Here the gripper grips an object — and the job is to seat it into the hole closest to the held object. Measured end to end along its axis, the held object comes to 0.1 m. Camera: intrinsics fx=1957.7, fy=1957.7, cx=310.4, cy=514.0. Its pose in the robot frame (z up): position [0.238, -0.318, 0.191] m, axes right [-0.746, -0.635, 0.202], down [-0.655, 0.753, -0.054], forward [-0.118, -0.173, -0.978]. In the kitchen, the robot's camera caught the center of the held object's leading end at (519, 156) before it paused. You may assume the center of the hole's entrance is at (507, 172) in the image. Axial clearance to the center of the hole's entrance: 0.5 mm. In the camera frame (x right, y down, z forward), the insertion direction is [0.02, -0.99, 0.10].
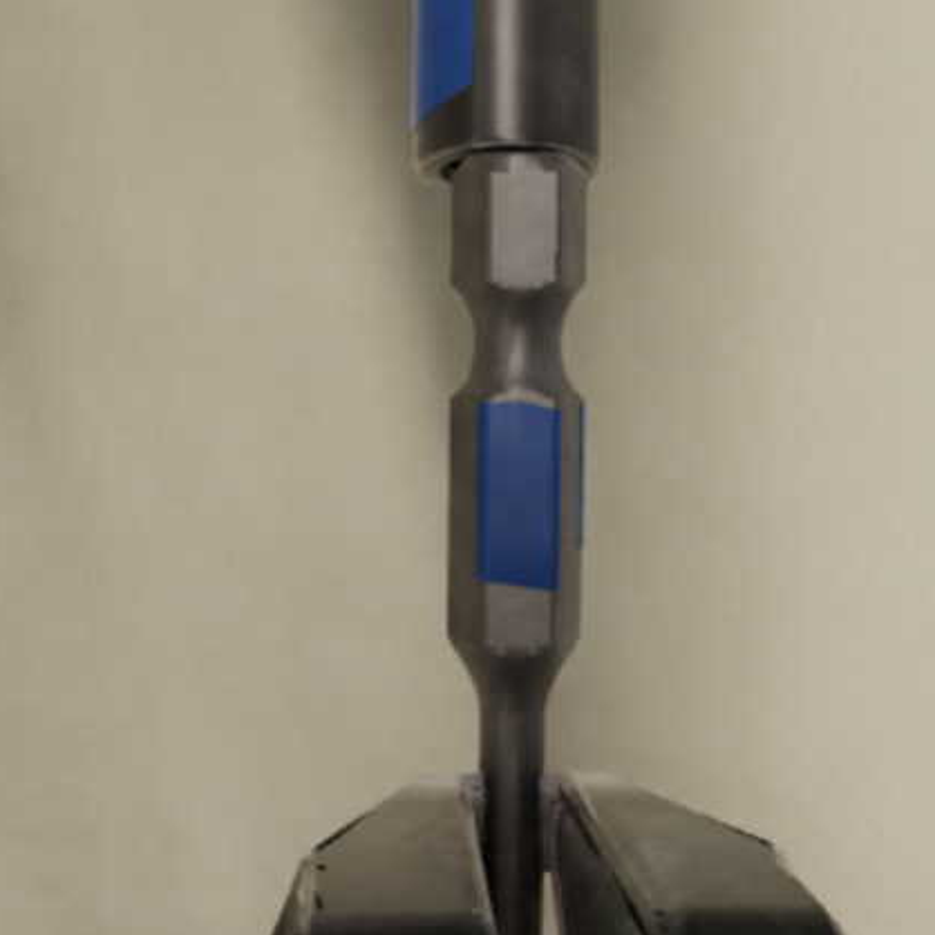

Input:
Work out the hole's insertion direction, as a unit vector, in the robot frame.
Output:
[0.62, -0.78, -0.04]
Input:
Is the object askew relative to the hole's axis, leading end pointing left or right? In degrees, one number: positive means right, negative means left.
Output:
0
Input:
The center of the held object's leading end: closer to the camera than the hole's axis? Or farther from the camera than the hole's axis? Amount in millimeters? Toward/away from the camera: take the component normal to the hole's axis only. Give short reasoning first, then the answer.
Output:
Leading end at (519, 156), hole at (507, 172)
Gap along the axis ≈ 0.5 mm
Pushed straight in, it lands at (519, 146)
Its miss has a component of 25.5 px closer to the camera
Scale that way ≈ 5.29 px/mm
Offset = 25.5 / 5.29 = 4.8 mm
=> Closer, 4.8 mm
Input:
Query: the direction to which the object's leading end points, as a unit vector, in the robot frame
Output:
[0.66, -0.74, 0.13]
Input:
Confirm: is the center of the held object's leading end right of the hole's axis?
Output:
Yes
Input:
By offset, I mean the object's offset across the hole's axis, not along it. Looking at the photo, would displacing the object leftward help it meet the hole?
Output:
Yes
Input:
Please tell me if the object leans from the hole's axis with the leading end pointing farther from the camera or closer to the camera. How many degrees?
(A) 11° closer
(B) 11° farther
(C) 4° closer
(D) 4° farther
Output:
A
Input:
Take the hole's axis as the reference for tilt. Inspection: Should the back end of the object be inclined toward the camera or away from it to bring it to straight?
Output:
The back end should be inclined 11° toward the camera.
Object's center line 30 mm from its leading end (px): (512, 721)
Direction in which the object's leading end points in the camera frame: [0.00, -1.00, -0.08]
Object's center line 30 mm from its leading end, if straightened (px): (514, 731)
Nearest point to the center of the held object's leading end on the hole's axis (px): (507, 181)
